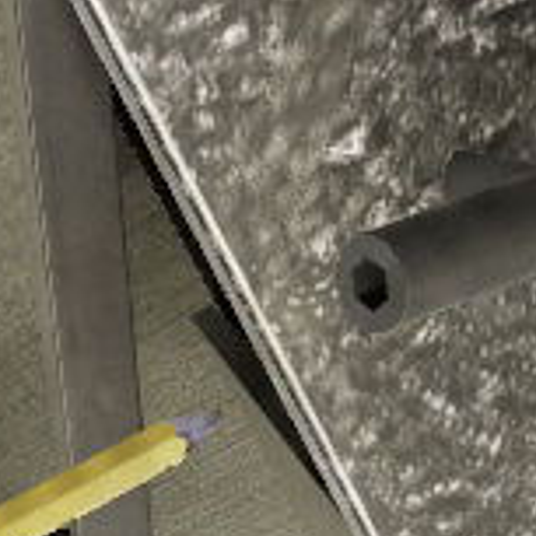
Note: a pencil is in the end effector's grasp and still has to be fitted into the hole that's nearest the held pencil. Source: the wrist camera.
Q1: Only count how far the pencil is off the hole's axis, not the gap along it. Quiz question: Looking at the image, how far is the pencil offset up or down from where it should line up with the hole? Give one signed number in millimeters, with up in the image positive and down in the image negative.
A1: -11.1 mm

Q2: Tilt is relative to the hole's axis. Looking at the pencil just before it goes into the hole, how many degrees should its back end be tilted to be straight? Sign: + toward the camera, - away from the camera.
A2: -6.1°

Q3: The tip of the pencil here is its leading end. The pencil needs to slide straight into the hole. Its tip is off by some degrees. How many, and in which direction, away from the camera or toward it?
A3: 6.1 degrees, away from the camera.

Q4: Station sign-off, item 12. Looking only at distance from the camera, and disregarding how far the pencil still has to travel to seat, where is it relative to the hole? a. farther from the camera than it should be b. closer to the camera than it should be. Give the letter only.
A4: a

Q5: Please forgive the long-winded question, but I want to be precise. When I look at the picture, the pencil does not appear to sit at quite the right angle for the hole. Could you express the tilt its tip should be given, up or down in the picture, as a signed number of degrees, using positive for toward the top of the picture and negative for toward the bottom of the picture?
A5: -5.8°

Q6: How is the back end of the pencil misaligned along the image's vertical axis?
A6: Tilted down
